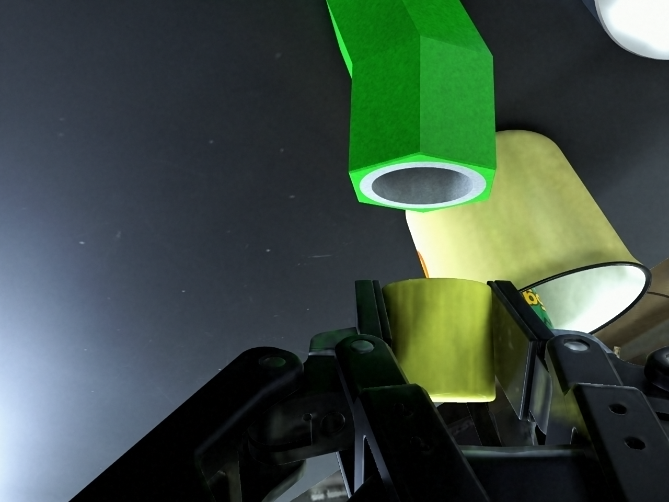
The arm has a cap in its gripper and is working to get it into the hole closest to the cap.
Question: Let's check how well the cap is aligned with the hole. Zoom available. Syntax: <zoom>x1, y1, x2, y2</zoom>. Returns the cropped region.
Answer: <zoom>270, 120, 650, 500</zoom>
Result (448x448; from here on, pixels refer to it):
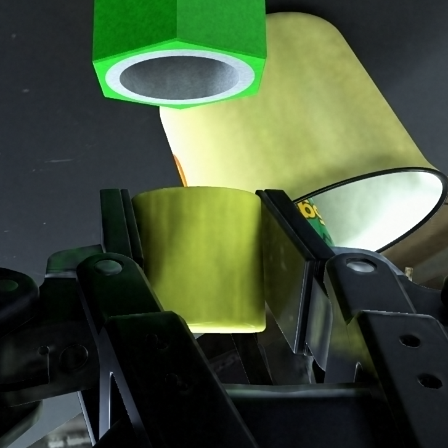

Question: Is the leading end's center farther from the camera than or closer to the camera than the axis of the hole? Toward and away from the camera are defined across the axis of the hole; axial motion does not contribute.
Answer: closer

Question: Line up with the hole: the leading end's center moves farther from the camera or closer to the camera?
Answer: farther

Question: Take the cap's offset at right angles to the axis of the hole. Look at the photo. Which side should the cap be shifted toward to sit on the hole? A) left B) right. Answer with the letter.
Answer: A

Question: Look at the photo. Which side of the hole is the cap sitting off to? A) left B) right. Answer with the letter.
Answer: B

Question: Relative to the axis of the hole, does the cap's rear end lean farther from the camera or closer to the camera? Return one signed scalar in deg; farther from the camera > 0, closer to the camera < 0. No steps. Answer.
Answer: -0.6
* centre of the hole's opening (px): (178, 79)
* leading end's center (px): (194, 200)
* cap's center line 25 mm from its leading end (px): (197, 308)
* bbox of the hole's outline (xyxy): [119, 55, 239, 99]
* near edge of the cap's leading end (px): (195, 185)
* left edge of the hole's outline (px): (119, 80)
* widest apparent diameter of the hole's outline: 120 px
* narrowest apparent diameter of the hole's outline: 44 px
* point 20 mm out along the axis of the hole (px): (178, 153)
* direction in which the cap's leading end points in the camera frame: [0.03, -0.96, 0.28]
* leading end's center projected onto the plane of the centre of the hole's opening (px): (194, 66)
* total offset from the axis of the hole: 10 mm
